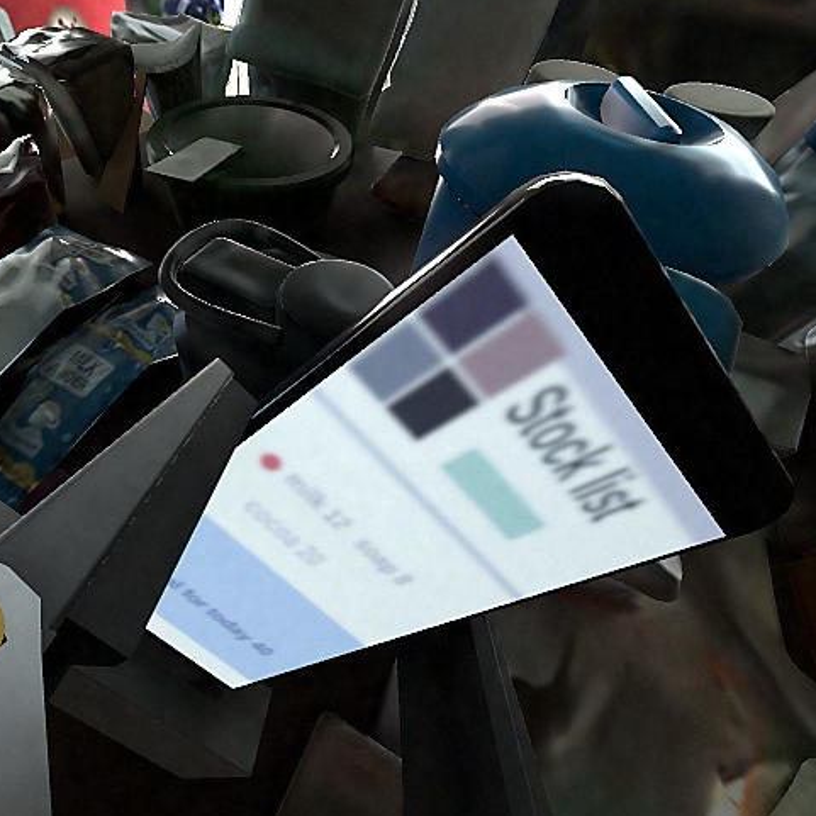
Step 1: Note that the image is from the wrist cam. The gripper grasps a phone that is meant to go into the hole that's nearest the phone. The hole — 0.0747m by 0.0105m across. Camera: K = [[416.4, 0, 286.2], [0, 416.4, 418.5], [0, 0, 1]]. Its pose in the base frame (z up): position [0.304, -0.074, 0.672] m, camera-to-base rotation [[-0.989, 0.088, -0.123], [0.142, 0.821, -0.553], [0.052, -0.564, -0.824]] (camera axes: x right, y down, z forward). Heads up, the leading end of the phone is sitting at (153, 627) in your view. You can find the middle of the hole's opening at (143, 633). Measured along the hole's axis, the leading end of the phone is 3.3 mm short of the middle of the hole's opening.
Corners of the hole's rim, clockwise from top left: (60, 556), (230, 672), (219, 703), (37, 585)
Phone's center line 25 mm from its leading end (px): (196, 605)
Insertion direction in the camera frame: [-0.67, 0.49, 0.56]
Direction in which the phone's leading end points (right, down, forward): [-0.69, 0.52, 0.50]
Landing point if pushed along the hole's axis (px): (149, 629)
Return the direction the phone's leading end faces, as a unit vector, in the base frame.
[0.67, 0.05, -0.74]
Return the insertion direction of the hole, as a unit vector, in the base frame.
[0.64, 0.00, -0.77]
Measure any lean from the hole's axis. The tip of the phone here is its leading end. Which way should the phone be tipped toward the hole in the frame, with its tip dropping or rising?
rising
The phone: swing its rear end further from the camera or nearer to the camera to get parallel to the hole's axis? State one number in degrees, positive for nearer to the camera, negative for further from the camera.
3
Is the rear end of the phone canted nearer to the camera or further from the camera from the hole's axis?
Further
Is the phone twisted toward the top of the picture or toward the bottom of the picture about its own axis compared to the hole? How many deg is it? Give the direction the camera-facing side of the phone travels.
1 deg up
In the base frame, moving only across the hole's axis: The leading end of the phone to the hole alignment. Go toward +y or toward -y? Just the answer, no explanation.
+y
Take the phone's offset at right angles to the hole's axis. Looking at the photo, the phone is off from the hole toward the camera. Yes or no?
No
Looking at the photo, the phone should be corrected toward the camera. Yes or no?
Yes
